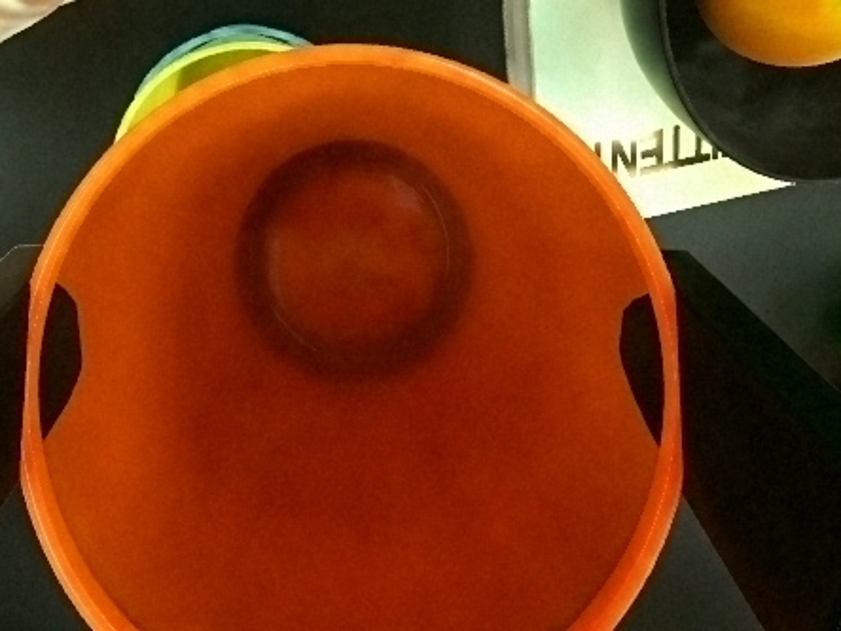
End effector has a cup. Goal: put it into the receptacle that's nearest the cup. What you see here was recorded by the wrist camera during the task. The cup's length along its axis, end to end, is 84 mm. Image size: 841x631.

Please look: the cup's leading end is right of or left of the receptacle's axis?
Right
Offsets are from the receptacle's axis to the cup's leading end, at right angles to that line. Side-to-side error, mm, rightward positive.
21.1 mm
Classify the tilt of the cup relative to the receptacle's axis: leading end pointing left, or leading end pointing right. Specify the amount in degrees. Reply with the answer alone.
7° right
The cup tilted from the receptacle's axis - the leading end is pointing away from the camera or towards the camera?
Away
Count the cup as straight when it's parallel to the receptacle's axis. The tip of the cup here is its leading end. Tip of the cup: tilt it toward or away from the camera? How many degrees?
Toward, 22°
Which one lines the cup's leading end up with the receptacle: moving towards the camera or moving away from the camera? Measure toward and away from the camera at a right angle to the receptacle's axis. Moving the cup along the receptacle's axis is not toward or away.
Towards
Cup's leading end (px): (353, 254)
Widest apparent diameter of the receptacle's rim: 256 px
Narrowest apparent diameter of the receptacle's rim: 236 px
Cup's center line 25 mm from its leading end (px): (352, 275)
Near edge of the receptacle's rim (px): (219, 52)
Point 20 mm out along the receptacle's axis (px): (253, 201)
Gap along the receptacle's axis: 33.8 mm
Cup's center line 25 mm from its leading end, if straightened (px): (375, 314)
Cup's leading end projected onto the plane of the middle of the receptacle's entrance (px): (331, 198)
